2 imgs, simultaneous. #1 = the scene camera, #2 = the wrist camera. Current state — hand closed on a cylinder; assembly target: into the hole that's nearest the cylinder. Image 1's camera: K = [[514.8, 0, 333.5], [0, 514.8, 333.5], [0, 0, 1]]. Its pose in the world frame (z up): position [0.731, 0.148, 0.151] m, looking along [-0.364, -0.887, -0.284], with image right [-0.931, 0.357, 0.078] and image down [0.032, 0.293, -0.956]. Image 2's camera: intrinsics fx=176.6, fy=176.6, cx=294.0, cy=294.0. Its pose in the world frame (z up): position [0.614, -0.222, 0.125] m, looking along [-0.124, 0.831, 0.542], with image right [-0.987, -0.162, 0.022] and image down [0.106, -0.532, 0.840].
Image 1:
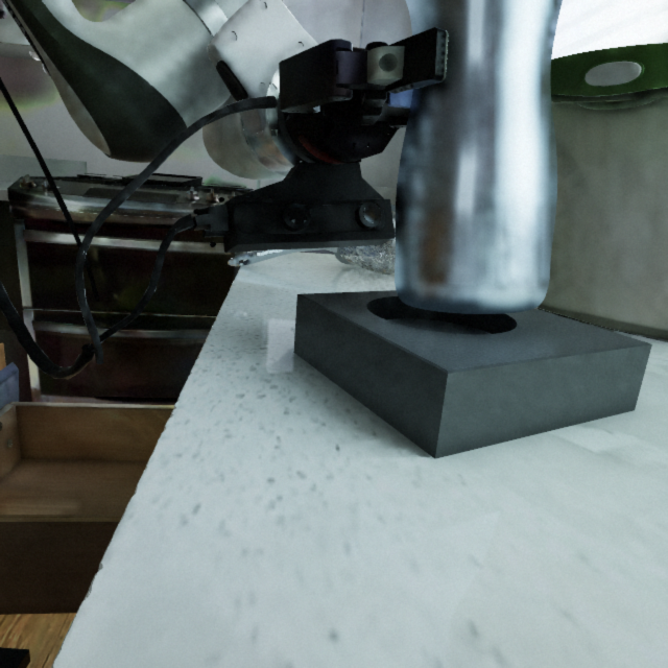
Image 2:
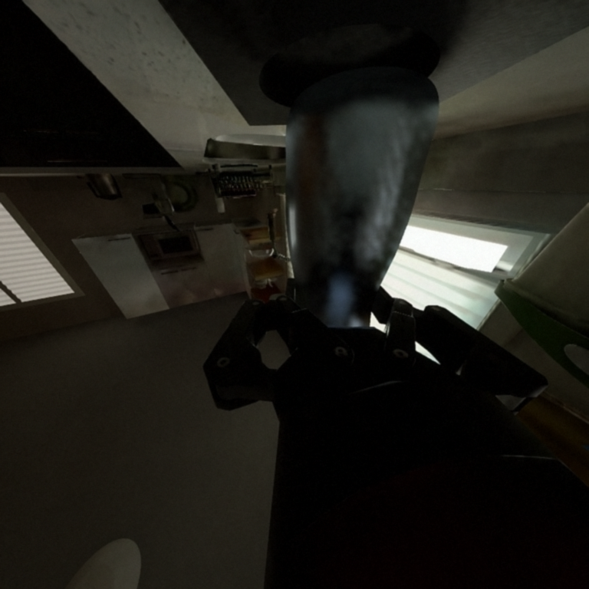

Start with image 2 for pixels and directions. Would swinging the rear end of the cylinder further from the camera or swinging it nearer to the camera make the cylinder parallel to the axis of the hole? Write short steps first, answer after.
If it were straight, the cylinder would be seen about 77° from end-on
It's seen about 71° from end-on
Its rear end leans 77 - 71 = 6° nearer to the camera, so its leading end points further from the camera
=> Further
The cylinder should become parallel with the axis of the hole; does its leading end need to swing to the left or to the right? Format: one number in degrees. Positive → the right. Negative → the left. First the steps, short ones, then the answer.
Leading end at (357, 108)
50 mm back along its center line: (344, 206)
If it were straight, that would be at (345, 205)
The difference has a component of 1.2 px to the left
At about 1.44 px/mm, that's 1.2 / 1.44 = 0.8 mm
Its rear end leans asin(0.8 / 50) = 1° that way, so its leading end points to the right
=> -1
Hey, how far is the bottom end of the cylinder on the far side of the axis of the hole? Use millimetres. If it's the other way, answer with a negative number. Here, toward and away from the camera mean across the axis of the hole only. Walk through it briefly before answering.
Image 2: leading end at (357, 108), hole at (340, 84)
Image 1: leading end at (467, 302), hole at (440, 312)
Let g be the gap along the axis, d the offset away from image 2's camera, and s the offset to the right in image 2
s ≈ 10.0 mm
In image 2 it looks 9.8 mm out along the axis: 0.96 g + 0.29 d - 0.01 s = 9.8
In image 1 it looks 14.3 mm across the axis (right is positive): 0.83 d + 0.56 s = 14.3
Solving: g = 7.1 mm, d = 10.5 mm
=> 10.5
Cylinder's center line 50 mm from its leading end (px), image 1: (472, 211)
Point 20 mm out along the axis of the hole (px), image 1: (445, 277)
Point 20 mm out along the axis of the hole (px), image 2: (336, 136)
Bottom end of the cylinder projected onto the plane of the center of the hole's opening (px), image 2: (359, 90)
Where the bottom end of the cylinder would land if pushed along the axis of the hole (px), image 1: (465, 315)
